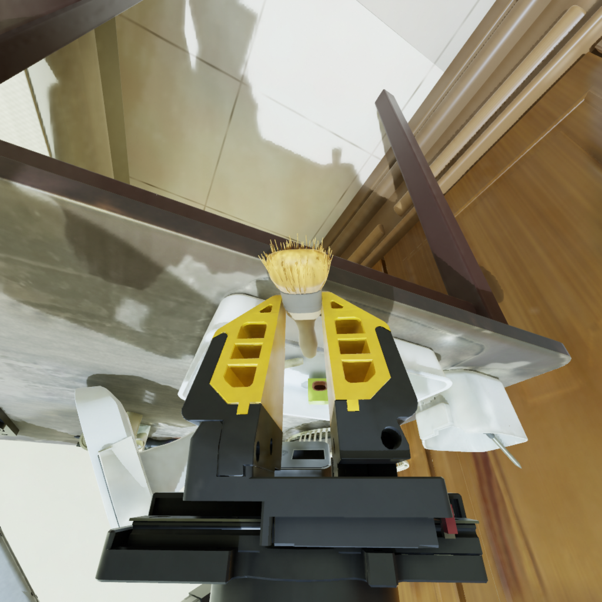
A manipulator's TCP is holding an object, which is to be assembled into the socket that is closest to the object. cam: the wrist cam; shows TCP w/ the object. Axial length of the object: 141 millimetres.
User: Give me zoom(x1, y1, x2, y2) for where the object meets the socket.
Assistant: zoom(270, 330, 370, 430)
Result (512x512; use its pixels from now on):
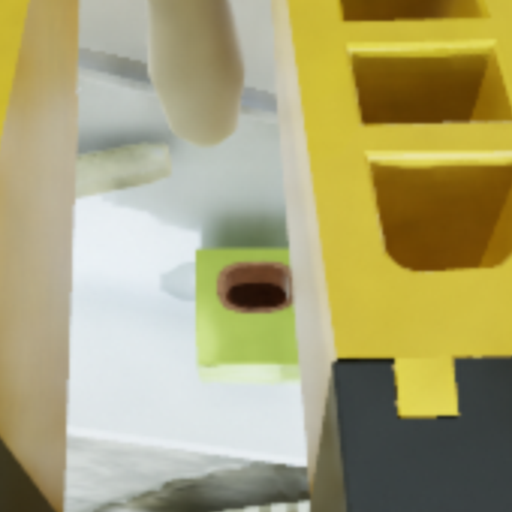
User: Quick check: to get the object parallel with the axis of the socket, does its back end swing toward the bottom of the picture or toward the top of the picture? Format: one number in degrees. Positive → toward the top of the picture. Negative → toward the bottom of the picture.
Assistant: -1
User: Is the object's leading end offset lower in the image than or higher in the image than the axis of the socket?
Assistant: Higher
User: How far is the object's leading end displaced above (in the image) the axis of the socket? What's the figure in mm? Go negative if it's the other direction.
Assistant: 2.5
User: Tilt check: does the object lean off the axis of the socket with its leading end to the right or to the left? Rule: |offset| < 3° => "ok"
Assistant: ok
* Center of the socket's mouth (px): [256, 286]
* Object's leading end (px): [205, 133]
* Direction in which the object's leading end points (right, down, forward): [0.06, 0.43, 0.90]
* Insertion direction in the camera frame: [0.05, 0.42, 0.91]
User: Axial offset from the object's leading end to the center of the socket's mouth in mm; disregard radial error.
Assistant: Can't tell exactly when looking along the axis: about 100 to 137 mm. A look from the side would help.
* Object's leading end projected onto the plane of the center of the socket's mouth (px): [219, 275]
